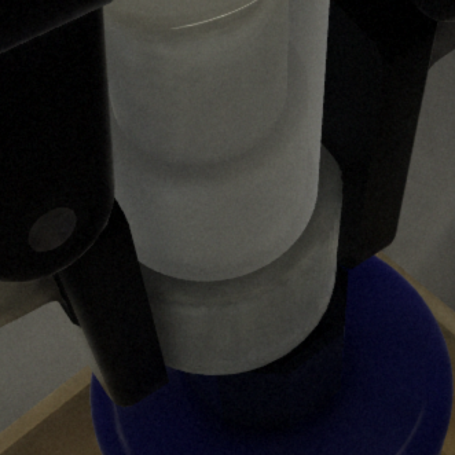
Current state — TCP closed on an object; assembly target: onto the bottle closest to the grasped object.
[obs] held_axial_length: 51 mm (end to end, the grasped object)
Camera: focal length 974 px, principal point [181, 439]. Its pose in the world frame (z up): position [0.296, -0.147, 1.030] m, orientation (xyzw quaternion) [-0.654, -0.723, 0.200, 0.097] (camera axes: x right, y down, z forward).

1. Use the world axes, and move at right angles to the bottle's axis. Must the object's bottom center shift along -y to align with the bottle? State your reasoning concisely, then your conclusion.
Move right ≈ 4.5 mm, along [-0.20, 0.98, 0.00]
Move to the far side ≈ -2.6 mm, along [-0.98, -0.20, 0.00]
y: 4.5 × 0.98 + -2.6 × -0.2 = 4.9 mm
Final answer: No
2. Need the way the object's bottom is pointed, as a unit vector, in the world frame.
[-0.09, -0.04, -1.00]
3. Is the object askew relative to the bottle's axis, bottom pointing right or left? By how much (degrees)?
Left, 1 deg
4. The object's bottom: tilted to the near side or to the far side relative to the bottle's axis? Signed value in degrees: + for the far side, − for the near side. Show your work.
If it were straight, the object would be seen about 35° from end-on
It's seen about 30° from end-on
Its back end leans 35 - 30 = 5° to the near side, so its bottom points to the far side
Final answer: 5
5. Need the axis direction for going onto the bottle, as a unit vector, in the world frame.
[0.00, 0.00, -1.00]
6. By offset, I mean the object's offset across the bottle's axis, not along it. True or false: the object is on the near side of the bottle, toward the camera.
False
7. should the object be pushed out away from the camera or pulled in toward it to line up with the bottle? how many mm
pulled in toward the camera, 2.6 mm
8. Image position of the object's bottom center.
[218, 268]
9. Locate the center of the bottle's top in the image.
[259, 298]
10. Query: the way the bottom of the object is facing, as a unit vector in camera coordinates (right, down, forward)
[0.09, 0.33, 0.94]
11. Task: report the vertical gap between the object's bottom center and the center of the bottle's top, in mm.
3.5 mm
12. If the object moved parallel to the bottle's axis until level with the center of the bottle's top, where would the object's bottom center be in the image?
[220, 285]
